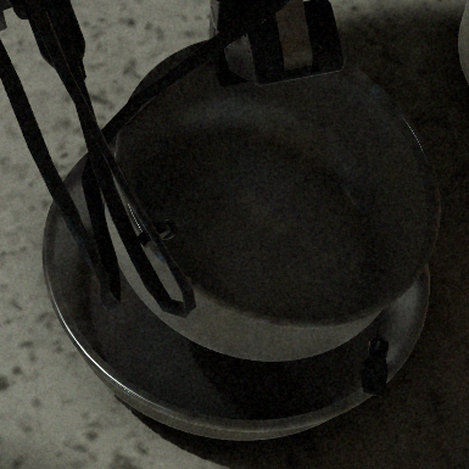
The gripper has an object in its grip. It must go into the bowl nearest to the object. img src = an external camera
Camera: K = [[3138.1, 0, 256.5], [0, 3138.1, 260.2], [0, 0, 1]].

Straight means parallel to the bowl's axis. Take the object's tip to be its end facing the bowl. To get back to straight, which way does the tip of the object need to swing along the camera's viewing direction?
Toward the camera
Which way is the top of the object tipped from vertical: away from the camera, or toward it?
toward
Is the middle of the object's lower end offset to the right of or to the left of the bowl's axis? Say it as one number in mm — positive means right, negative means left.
-0.2
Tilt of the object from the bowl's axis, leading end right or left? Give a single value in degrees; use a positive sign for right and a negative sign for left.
-9
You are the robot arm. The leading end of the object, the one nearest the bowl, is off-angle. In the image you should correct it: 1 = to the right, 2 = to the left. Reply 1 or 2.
1
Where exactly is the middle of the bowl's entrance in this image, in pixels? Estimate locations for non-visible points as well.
[238, 261]
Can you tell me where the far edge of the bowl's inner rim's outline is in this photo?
[275, 118]
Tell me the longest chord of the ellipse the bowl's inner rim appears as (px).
370 px
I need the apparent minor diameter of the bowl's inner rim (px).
301 px
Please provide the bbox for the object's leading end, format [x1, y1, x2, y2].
[112, 125, 370, 359]
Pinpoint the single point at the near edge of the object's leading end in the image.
[213, 351]
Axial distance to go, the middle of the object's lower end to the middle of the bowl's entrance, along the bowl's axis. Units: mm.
11.8 mm
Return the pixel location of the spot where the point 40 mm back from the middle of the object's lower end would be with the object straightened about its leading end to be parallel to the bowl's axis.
[260, 171]
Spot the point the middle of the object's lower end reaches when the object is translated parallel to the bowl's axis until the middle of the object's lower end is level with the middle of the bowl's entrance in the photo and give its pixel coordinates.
[237, 260]
